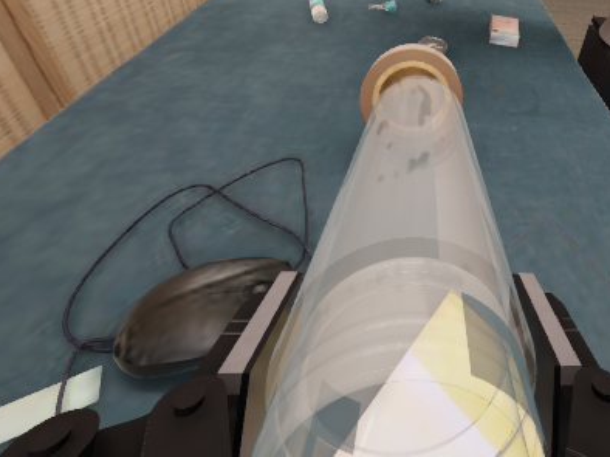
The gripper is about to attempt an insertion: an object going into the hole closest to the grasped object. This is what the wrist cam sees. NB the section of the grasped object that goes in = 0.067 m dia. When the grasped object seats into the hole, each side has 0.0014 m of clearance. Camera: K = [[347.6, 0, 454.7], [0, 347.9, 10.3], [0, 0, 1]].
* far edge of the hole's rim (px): (409, 131)
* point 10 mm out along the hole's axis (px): (411, 102)
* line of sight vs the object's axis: 22°
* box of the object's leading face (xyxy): [372, 75, 462, 162]
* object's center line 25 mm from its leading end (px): (417, 134)
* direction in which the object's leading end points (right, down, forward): [-0.09, -0.09, 0.99]
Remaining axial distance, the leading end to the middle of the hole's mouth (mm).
Can't tell exactly from this far: probably 79 to 118 mm. A closer look would settle it.
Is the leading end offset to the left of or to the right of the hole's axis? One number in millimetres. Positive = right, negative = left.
+6
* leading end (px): (417, 119)
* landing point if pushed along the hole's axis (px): (419, 79)
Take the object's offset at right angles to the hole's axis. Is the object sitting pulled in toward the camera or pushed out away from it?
Pulled in toward the camera, 21 mm.
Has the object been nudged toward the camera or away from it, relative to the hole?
Toward it
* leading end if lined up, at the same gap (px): (407, 147)
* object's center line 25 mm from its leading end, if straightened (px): (417, 133)
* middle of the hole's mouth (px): (411, 99)
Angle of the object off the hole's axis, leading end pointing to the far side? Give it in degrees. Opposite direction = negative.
-1
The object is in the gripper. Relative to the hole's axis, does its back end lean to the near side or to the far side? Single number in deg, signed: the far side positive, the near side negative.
+1
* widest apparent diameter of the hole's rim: 67 px
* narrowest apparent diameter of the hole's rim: 64 px
